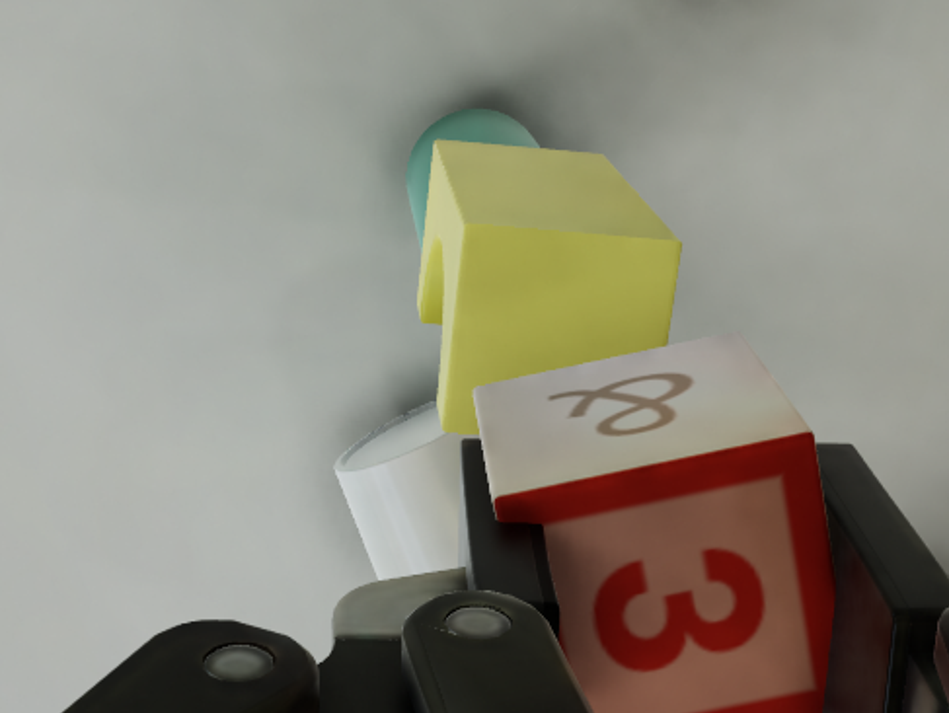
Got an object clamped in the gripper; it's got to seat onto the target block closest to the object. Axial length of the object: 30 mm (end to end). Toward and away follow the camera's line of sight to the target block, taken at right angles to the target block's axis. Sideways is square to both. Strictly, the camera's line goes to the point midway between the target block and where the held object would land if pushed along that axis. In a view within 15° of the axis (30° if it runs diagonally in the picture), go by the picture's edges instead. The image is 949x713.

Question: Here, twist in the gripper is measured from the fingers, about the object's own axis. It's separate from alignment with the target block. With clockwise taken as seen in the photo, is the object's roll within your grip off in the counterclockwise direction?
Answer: Yes
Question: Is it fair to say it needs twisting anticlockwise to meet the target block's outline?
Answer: No
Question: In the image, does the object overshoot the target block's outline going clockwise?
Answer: No.
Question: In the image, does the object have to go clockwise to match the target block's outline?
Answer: Yes.
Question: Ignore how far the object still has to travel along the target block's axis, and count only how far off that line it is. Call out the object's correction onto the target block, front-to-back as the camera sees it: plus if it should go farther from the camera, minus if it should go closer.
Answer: -7.2 mm
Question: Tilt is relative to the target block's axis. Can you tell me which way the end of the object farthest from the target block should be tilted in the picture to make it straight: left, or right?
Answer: Right
